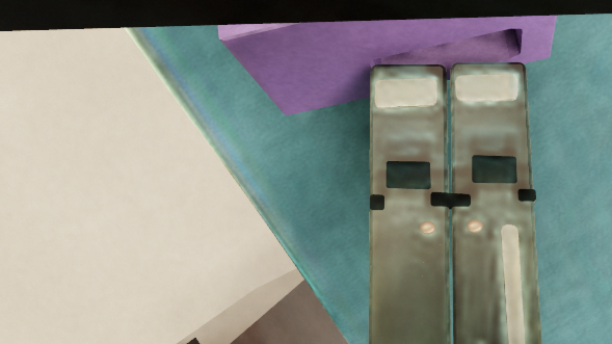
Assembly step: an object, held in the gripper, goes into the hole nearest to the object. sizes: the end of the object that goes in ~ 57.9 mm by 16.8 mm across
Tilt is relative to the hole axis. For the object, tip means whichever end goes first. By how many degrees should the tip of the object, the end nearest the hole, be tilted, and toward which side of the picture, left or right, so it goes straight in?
9° to the left

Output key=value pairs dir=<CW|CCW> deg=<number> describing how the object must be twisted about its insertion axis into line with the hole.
dir=CCW deg=5

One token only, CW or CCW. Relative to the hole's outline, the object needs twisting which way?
CCW

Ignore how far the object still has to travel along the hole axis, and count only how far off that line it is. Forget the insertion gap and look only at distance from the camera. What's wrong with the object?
Too close to the camera.

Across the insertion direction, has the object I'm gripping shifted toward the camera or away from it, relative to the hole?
It has shifted toward the camera.

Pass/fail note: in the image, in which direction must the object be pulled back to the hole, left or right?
Right

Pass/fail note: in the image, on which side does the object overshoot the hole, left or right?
Left
